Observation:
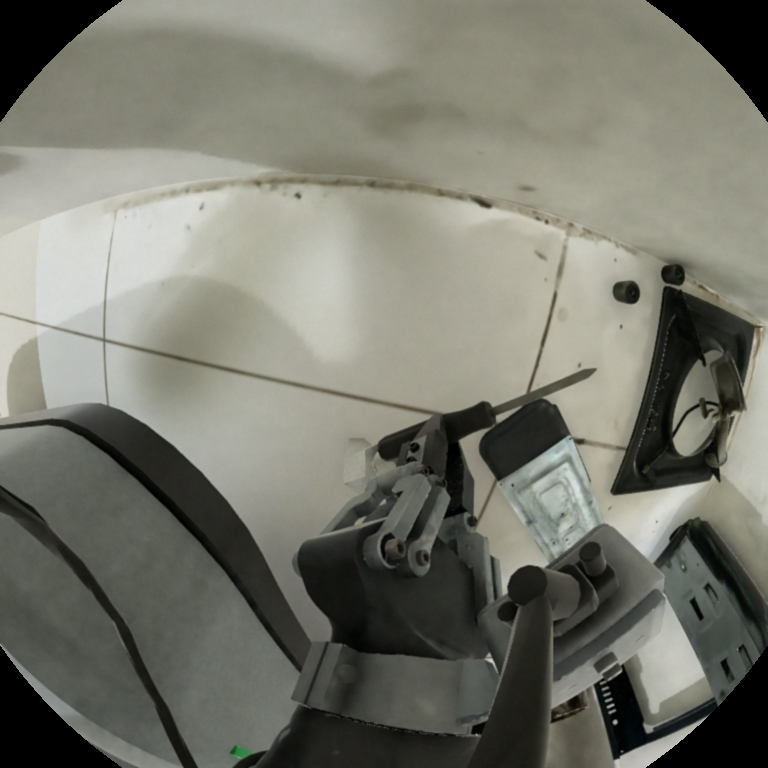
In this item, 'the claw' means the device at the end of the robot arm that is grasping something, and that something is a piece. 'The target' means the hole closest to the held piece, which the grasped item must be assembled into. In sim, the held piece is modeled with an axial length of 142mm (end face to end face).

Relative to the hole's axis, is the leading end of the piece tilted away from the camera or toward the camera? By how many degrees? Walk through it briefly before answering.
If it were straight, the piece would be seen about 41° from end-on
It's seen about 50° from end-on
Its tail end leans 50 - 41 = 9° away from the camera, so its leading end points toward the camera
Final answer: Toward, 9°
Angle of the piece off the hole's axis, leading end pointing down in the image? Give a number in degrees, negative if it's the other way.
-3
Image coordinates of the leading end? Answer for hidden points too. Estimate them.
(384, 450)
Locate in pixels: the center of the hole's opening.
(384, 465)
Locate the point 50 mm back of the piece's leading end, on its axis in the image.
(446, 429)
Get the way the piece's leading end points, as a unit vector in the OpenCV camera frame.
[-0.73, 0.37, 0.58]
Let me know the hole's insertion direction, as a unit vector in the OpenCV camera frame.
[-0.60, 0.41, 0.69]
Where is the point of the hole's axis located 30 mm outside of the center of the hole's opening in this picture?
(413, 454)
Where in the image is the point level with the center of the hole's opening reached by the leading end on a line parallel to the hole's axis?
(382, 451)
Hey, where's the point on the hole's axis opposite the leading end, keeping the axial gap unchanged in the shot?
(386, 464)
